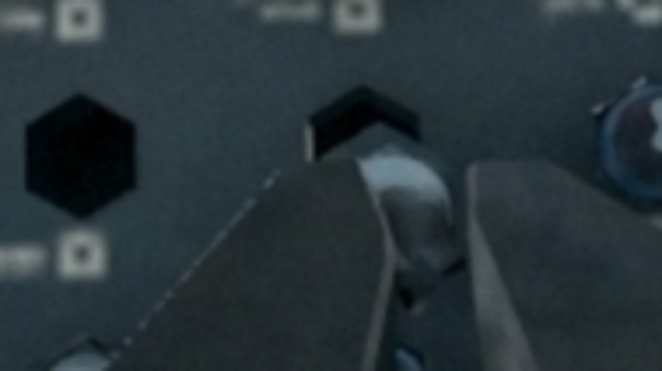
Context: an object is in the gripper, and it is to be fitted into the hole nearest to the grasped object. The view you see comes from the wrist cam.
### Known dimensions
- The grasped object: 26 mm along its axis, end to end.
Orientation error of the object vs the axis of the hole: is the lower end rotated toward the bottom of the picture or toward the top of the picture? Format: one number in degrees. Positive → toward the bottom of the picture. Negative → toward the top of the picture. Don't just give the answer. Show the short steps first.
Lower end at (379, 186)
20 mm back along its center line: (409, 253)
If it were straight, that would be at (382, 163)
The difference has a component of 89.4 px toward the bottom of the picture
At about 21.54 px/mm, that's 89.4 / 21.54 = 4.2 mm
Its tail end leans asin(4.2 / 20) = 12° that way, so its lower end points toward the top of the picture
=> -12
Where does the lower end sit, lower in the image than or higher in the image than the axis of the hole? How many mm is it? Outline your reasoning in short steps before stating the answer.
Lower end at (379, 186), hole at (365, 148)
Gap along the axis ≈ 13.6 mm
Pushed straight in, it lands at (378, 197)
Its miss has a component of 49.3 px toward the bottom of the picture
Scale that way ≈ 16.08 px/mm
Offset = 49.3 / 16.08 = 3.1 mm
=> lower, 3.1 mm
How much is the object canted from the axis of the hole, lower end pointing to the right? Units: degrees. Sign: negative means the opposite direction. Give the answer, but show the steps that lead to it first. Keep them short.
Lower end at (379, 186)
20 mm back along its center line: (409, 253)
If it were straight, that would be at (382, 163)
The difference has a component of 26.2 px to the right
At about 21.49 px/mm, that's 26.2 / 21.49 = 1.2 mm
Its tail end leans asin(1.2 / 20) = 3° that way, so its lower end points to the left
=> -3
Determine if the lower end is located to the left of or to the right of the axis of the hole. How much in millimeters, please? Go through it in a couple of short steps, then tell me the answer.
Lower end at (379, 186), hole at (365, 148)
Gap along the axis ≈ 13.6 mm
Pushed straight in, it lands at (378, 197)
Its miss has a component of 12.7 px to the right
Scale that way ≈ 16.08 px/mm
Offset = 12.7 / 16.08 = 0.8 mm
=> right, 0.8 mm
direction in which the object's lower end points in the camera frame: [0.02, -0.04, 1.00]
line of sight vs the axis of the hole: 4°
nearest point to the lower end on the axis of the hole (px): (364, 131)
